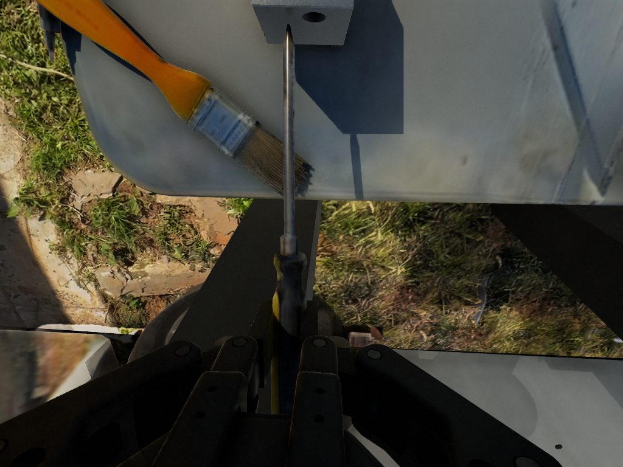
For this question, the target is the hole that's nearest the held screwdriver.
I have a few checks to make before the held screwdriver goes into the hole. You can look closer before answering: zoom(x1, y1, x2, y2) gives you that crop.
zoom(220, 0, 340, 120)
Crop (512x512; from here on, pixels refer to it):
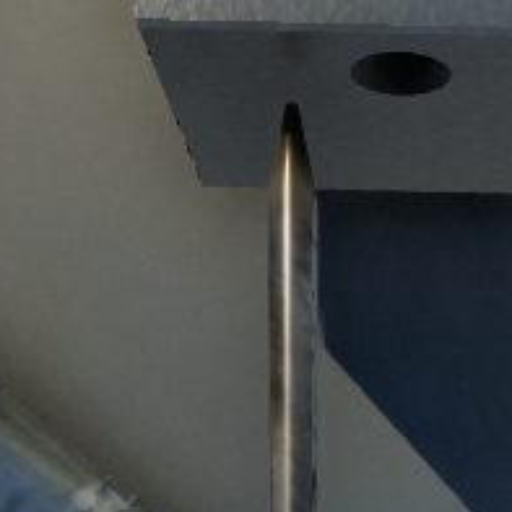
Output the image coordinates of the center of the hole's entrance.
(400, 74)
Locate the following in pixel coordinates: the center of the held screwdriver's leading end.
(292, 105)
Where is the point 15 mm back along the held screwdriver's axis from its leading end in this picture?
(291, 283)
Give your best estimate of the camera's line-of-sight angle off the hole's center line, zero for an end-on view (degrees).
70
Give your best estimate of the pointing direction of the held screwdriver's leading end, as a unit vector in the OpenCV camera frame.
[0.02, -0.98, -0.21]
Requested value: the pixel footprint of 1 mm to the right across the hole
11.1
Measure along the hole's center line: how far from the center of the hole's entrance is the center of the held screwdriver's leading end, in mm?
2.1 mm
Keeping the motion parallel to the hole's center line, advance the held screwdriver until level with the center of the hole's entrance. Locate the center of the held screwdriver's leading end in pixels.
(292, 79)
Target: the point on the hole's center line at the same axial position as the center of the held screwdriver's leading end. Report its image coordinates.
(400, 100)
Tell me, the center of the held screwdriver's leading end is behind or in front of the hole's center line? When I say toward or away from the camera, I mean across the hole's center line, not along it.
Behind
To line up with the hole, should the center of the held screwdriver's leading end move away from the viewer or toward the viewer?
Toward
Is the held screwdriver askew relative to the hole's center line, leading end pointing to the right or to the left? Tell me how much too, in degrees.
0 deg
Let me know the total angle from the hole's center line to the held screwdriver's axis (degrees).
1
